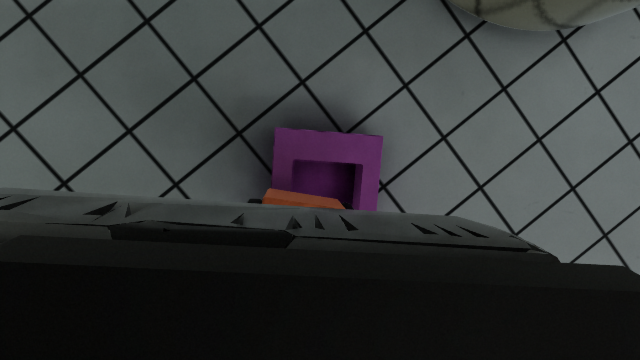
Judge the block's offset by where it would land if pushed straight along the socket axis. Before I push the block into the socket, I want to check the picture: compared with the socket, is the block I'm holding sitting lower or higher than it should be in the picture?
lower
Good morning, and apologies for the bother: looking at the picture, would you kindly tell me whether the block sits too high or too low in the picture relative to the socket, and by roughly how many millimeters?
Too low, by 13.6 mm
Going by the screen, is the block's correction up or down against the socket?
The correction is up on the screen.
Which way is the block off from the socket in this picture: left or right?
left
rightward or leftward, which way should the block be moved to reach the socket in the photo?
rightward
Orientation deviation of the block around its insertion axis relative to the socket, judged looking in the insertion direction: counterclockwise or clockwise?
clockwise
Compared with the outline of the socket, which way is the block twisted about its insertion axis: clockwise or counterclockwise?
It's twisted clockwise.
